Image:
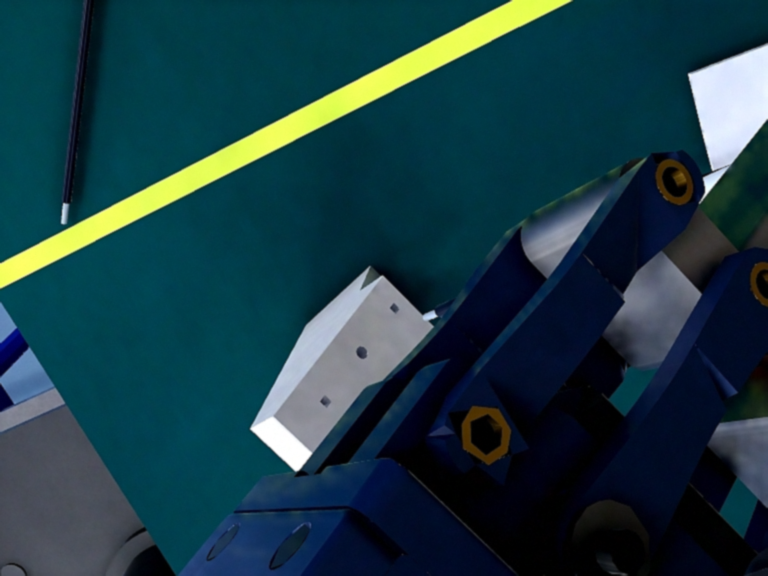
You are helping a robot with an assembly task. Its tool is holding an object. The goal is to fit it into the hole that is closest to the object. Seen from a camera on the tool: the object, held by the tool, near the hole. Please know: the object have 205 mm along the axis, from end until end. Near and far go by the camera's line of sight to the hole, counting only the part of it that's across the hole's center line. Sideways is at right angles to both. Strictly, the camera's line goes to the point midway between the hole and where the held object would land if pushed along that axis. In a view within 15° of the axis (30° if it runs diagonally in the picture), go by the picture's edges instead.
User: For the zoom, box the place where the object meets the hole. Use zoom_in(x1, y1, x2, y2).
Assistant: zoom_in(330, 280, 460, 410)
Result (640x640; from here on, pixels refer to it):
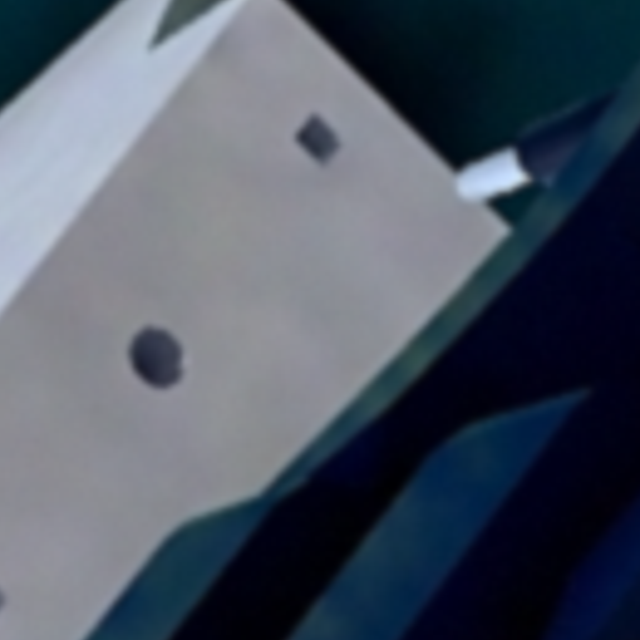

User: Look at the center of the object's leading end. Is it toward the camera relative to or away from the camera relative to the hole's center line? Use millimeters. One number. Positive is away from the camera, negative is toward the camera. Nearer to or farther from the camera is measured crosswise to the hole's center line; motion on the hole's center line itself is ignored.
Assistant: 4.7

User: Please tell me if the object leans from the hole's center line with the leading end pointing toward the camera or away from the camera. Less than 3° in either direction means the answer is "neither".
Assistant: away

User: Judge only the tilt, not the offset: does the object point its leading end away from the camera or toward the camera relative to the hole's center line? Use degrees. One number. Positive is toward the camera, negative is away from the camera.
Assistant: -10
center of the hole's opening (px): (157, 357)
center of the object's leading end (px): (471, 185)
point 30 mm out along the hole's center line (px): (381, 228)
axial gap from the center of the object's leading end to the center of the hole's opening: 35.0 mm
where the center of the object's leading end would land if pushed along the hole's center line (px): (204, 338)
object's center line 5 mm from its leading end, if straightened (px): (513, 160)
